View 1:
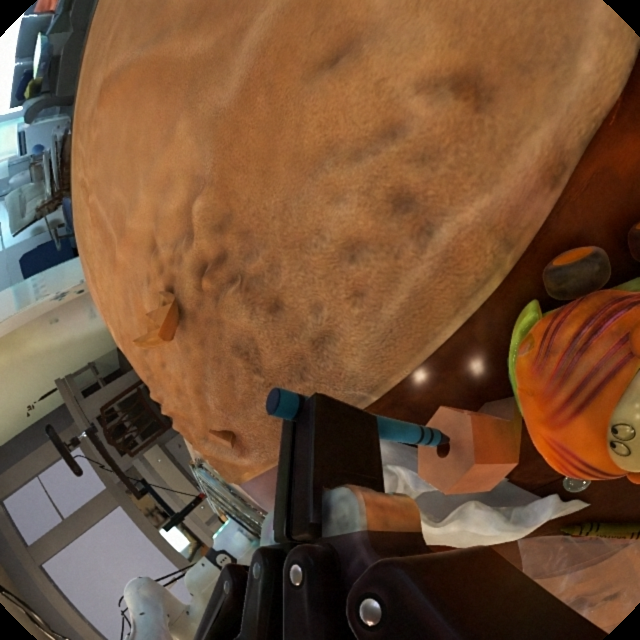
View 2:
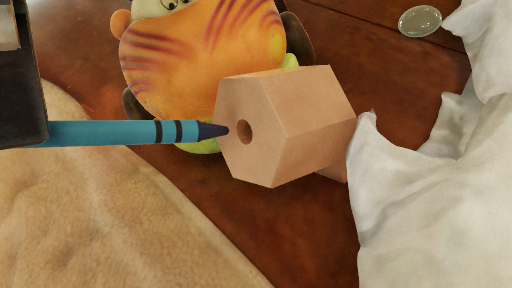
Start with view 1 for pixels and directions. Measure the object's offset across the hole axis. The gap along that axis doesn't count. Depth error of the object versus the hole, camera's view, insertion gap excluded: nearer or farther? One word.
nearer

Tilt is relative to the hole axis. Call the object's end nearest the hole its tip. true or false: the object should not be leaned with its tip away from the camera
true

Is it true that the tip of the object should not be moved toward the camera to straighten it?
No

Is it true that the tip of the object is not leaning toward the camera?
Yes

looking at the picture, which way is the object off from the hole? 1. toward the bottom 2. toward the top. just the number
2
